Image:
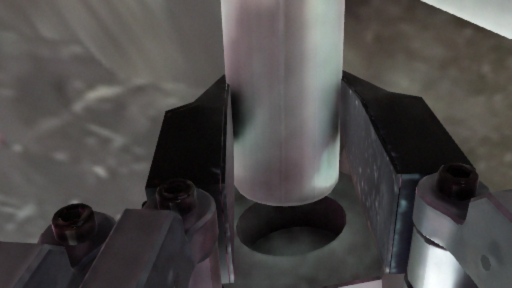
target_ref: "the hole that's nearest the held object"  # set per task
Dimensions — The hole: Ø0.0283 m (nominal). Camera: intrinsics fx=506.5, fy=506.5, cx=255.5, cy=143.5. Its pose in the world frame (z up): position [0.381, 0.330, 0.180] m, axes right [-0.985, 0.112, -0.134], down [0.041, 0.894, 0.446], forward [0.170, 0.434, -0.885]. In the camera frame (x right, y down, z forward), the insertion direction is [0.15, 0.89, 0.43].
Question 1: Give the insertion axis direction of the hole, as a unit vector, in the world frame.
[-0.04, 1.00, 0.00]

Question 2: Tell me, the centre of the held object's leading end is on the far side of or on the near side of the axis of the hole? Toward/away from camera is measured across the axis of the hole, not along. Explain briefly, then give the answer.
Leading end at x=285, y=179, hole at x=290, y=220
Gap along the axis ≈ 8.5 mm
Pushed straight in, it lands at x=289, y=207
Its miss has a component of 13.7 px to the far side
Scale that way ≈ 2.13 px/mm
Offset = 13.7 / 2.13 = 6.4 mm
Answer: Far side

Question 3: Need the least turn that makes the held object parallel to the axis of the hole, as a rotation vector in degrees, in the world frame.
[-2, 0, 6]

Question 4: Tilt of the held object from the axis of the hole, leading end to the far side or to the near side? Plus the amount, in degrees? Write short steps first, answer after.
If it were straight, the held object would be seen about 60° from end-on
It's seen about 61° from end-on
Its rear end leans 61 - 60 = 1° to the far side, so its leading end points to the near side
Answer: 1° to the near side

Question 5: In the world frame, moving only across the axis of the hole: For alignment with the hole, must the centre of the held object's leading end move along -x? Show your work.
Move right ≈ -0.2 mm, along [-0.99, -0.04, -0.16]
Move to the far side ≈ -6.4 mm, along [0.16, 0.01, -0.99]
x: -0.2 × -0.99 + -6.4 × 0.16 = -0.8 mm
Answer: Yes

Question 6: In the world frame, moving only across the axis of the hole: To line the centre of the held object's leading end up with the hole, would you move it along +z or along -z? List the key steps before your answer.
Move right ≈ -0.2 mm, along [-0.99, -0.04, -0.16]
Move to the far side ≈ -6.4 mm, along [0.16, 0.01, -0.99]
z: -0.2 × -0.16 + -6.4 × -0.99 = 6.4 mm
Answer: +z

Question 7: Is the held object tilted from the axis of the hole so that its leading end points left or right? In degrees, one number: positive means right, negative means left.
-7
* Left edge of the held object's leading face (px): x=232, y=182
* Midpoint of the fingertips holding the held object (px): x=281, y=81
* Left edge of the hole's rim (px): x=235, y=228
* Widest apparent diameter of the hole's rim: 111 px
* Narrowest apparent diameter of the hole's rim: 64 px
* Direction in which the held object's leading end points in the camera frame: [0.04, 0.91, 0.42]
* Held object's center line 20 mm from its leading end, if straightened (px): x=274, y=109
